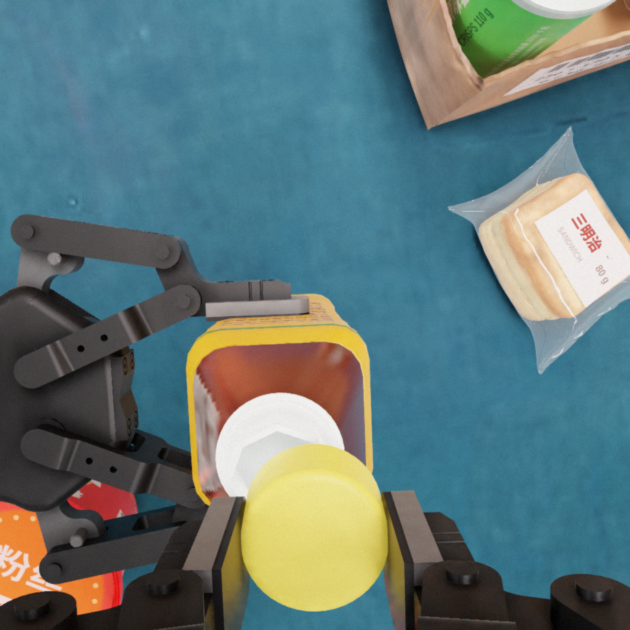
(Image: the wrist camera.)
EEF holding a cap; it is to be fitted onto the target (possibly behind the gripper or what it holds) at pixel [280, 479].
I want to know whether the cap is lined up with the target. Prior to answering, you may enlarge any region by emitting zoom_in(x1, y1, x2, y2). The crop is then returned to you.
zoom_in(170, 310, 490, 630)
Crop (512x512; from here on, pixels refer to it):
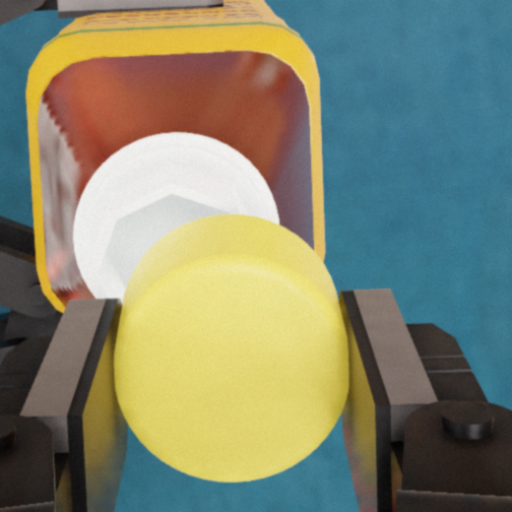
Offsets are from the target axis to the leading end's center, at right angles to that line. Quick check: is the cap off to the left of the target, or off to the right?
It's off to the right.
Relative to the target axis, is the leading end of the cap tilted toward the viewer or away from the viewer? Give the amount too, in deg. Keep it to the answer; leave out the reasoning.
2° toward
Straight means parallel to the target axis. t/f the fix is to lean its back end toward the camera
true
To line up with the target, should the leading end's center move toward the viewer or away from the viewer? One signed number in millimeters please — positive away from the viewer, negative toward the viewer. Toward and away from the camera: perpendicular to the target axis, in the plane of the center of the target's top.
-6
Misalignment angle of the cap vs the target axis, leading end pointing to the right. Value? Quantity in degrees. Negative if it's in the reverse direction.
1
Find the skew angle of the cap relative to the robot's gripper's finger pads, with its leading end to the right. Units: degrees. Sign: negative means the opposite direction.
-1
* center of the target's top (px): (176, 270)
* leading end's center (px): (230, 319)
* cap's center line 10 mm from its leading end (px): (231, 349)
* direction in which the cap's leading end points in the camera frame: [-0.02, -0.13, 0.99]
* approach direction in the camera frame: [-0.04, -0.10, 0.99]
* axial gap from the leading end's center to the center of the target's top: 3 mm
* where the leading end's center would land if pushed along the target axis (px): (229, 310)
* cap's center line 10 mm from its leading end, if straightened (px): (233, 347)
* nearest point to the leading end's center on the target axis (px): (176, 278)
